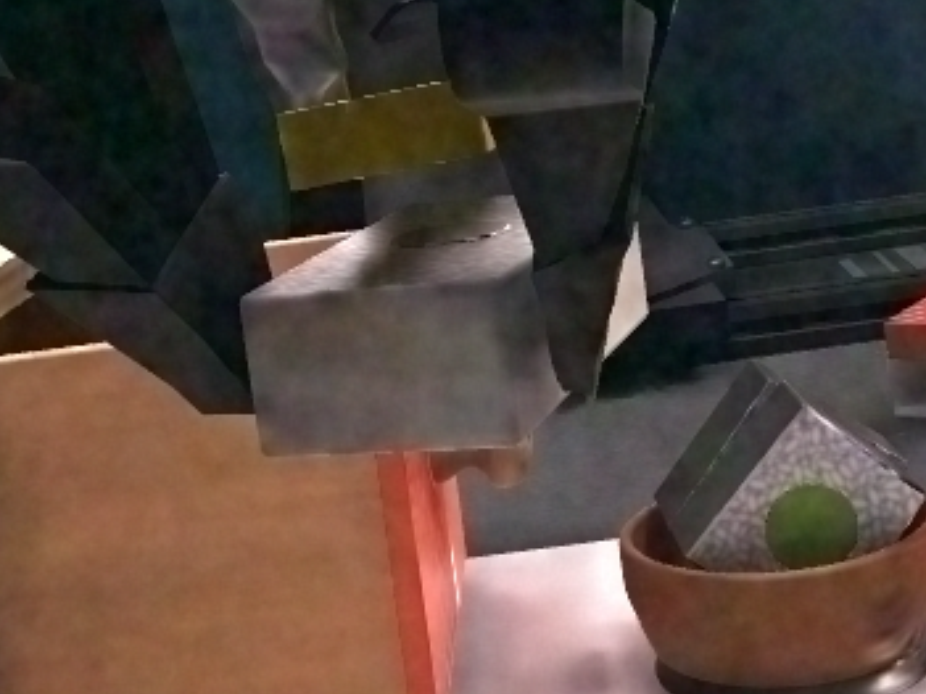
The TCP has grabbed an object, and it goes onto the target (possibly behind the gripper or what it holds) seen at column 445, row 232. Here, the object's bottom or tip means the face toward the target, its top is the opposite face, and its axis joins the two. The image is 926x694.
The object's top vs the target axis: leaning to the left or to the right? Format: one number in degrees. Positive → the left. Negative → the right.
+3
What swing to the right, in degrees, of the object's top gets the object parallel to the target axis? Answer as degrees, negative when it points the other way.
+3
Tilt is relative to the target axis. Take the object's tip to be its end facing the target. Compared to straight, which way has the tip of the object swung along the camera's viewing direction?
Toward the camera
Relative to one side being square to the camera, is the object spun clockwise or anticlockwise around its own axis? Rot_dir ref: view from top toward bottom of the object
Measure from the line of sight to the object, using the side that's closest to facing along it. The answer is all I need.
clockwise
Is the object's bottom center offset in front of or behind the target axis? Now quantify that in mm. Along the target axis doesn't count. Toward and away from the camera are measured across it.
Hard to tell from this view: probably between 2.0 mm in front and 9.0 mm behind. A closer look or another angle would help.
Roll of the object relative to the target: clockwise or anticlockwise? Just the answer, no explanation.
anticlockwise
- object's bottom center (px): (425, 158)
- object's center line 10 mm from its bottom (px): (411, 89)
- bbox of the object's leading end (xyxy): [290, 130, 529, 195]
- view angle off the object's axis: 88°
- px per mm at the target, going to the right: 7.1
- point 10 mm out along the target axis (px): (435, 162)
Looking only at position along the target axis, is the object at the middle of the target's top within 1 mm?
no
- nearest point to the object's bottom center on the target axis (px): (434, 159)
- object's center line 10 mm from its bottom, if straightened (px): (415, 88)
